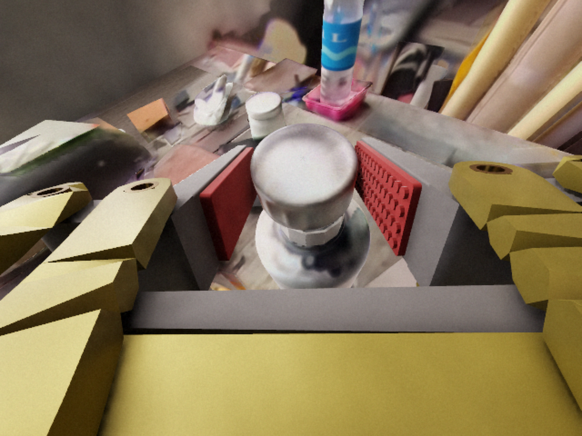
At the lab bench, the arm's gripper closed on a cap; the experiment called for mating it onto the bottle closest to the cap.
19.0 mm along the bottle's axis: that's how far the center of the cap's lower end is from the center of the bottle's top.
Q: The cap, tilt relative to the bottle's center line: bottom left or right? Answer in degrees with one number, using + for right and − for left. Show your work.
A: Bottom at [305, 188]
20 mm back along its center line: [304, 161]
If it were straight, that would be at [303, 159]
The difference has a component of 0.6 px right
At about 2.3 px/mm, that's 0.6 / 2.3 = 0.3 mm
Its back end leans asin(0.3 / 20) = 1° that way, so its bottom points left
So: -1
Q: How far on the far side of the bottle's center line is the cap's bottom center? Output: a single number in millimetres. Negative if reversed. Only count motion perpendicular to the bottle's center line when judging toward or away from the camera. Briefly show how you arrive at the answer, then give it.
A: Bottom at [305, 188], bottle at [310, 203]
Gap along the axis ≈ 19.0 mm
Pushed straight on, it lands at [306, 208]
Its miss has a component of 5.1 px to the near side
Scale that way ≈ 1.38 px/mm
Offset = 5.1 / 1.38 = 3.7 mm
So: -3.7
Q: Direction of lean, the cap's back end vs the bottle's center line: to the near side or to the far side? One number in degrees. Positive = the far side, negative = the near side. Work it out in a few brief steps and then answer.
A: If it were straight, the cap would be seen about 39° from end-on
It's seen about 35° from end-on
Its back end leans 39 - 35 = 4° to the near side, so its bottom points to the far side
So: -4
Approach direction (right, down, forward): [0.09, 0.52, 0.85]
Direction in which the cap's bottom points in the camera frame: [0.08, 0.45, 0.89]
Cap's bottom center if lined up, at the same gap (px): [309, 182]
